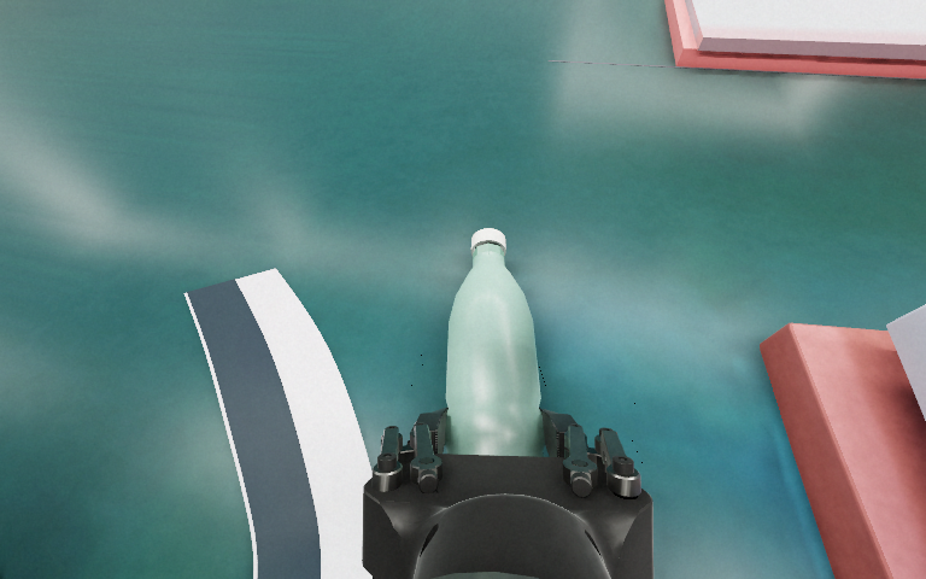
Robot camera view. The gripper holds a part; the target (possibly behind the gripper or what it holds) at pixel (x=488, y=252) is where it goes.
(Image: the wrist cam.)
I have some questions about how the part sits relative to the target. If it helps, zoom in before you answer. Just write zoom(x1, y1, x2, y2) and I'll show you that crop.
zoom(420, 170, 590, 340)
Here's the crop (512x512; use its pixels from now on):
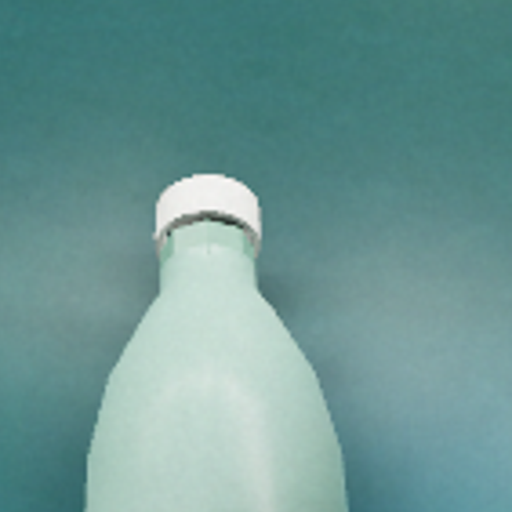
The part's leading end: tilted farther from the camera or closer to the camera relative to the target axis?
closer
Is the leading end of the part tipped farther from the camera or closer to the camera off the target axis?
closer
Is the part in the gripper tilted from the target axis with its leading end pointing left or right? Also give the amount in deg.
1.5 deg left
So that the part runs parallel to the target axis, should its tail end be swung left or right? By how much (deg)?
1.5 deg left
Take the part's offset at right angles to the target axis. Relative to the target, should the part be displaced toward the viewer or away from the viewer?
Away from the viewer
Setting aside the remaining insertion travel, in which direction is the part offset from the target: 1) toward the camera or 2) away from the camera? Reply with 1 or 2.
1
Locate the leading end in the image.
[206, 249]
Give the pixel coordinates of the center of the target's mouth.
[207, 247]
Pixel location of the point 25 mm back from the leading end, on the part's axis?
[209, 327]
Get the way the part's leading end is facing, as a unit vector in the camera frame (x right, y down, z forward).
[0.01, -0.85, 0.52]
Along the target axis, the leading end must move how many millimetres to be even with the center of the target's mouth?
14.8 mm
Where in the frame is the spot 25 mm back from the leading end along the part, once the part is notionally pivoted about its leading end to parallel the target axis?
[206, 323]
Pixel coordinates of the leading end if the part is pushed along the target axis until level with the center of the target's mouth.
[207, 209]
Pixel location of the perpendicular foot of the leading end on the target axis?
[207, 286]
